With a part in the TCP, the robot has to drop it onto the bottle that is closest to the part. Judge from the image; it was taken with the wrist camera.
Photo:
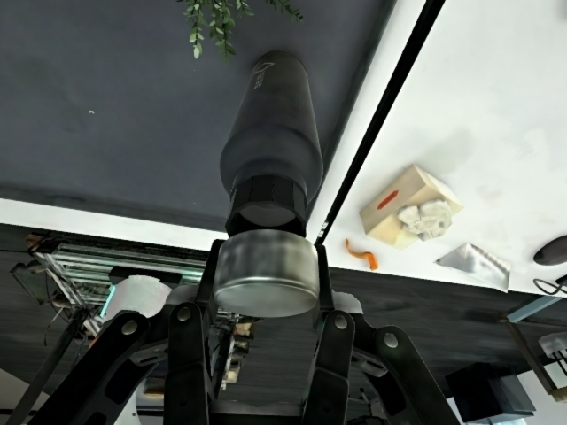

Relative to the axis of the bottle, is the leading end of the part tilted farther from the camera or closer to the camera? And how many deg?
9 degrees closer
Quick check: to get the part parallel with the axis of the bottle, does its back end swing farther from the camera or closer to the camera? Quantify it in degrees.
9 degrees closer
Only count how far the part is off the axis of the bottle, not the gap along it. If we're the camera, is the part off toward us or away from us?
away from us
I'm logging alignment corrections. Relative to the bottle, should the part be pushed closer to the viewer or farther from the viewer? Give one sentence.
It should be pushed closer to the viewer.
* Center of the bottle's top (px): [266, 231]
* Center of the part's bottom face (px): [268, 256]
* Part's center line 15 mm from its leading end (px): [267, 284]
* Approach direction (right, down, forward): [0.01, -0.68, 0.73]
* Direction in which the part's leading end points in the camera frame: [0.00, -0.79, 0.62]
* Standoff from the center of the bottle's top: 1.2 cm
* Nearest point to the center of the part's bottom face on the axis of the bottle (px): [264, 249]
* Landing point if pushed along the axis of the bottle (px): [269, 238]
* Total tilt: 9 degrees
